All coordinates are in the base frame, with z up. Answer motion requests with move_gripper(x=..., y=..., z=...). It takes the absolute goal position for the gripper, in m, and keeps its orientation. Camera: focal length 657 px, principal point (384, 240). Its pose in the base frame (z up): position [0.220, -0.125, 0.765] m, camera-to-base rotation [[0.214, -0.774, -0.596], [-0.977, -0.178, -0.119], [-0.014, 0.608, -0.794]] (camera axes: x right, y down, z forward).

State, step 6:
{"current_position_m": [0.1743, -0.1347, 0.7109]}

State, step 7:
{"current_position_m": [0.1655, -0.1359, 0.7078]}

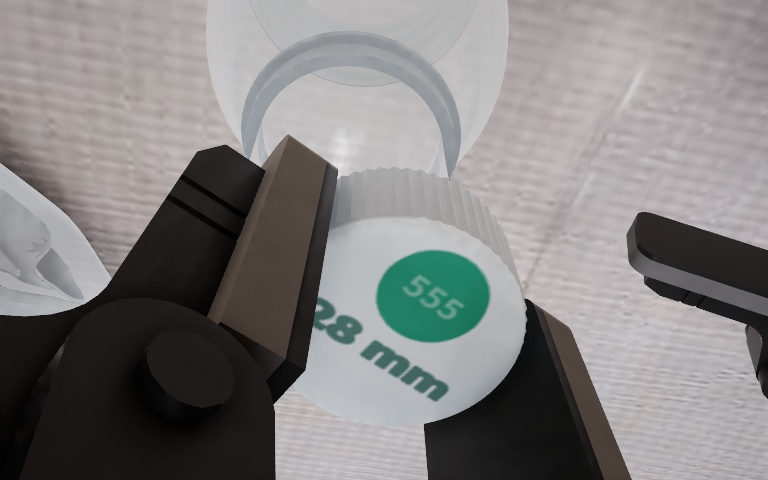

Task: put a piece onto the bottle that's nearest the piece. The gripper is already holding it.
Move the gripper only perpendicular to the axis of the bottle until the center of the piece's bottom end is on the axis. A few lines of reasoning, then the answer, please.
Now at [0.1655, -0.1359, 0.7078]
Move by [0.0076, 0.0075, 0.0000]
x: 0.1655 + 0.0076 = 0.1731
y: -0.1359 + 0.0075 = -0.1284
z: 0.7078 + 0.0000 = 0.7078
Answer: move_gripper(x=0.1731, y=-0.1284, z=0.7078)
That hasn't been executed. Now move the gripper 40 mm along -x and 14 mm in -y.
move_gripper(x=0.1255, y=-0.1499, z=0.7078)
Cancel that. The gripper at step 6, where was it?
[0.1743, -0.1347, 0.7109]
